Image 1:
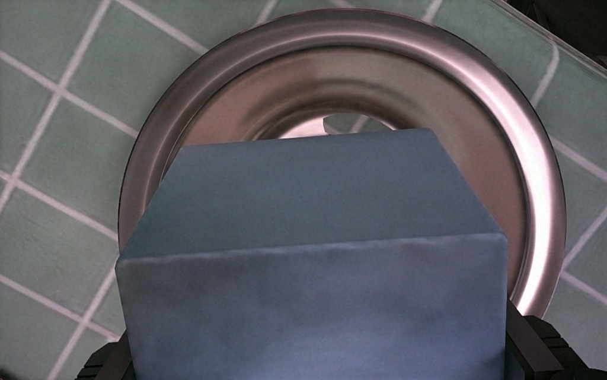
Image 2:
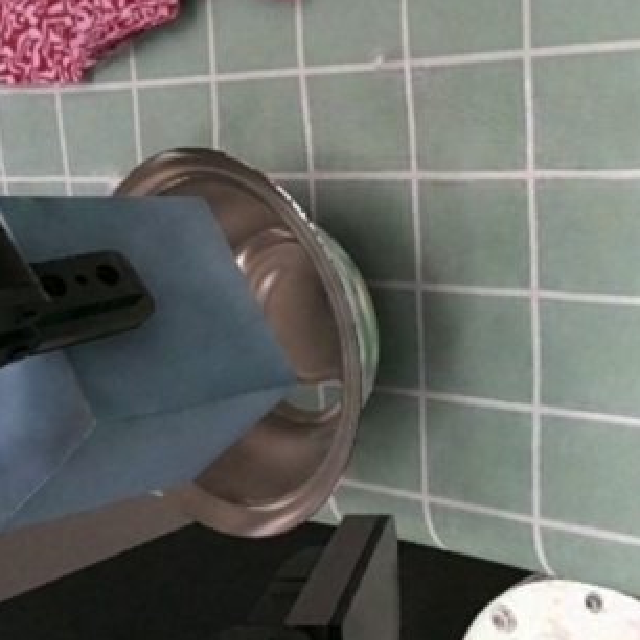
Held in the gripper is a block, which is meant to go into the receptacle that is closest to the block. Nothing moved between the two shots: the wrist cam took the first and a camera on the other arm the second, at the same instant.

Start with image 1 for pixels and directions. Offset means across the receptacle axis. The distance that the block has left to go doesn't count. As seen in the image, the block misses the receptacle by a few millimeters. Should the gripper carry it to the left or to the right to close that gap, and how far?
To the right, 8.5 mm

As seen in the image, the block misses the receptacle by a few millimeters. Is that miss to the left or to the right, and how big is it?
To the left, 8.5 mm

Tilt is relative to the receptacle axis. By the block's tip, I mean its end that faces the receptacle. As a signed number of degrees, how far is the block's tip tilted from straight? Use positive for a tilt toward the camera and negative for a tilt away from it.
+5°
